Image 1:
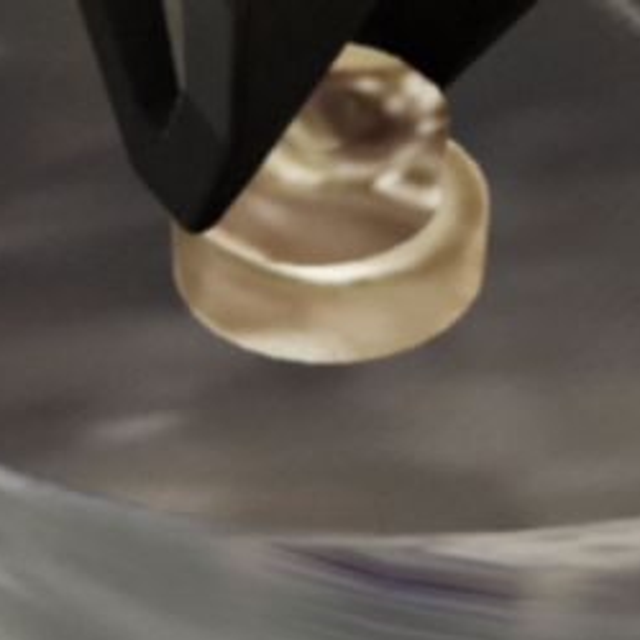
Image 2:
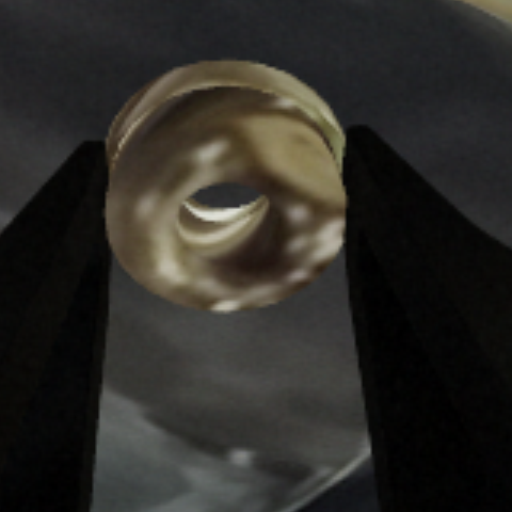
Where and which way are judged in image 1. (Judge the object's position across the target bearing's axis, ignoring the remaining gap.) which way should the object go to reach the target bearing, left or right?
right
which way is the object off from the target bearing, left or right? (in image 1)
left
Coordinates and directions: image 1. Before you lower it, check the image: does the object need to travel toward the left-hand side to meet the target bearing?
No
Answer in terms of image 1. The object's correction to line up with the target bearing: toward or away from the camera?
Toward
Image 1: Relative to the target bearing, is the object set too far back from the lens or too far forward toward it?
Too far back from the lens, 2.9 mm.
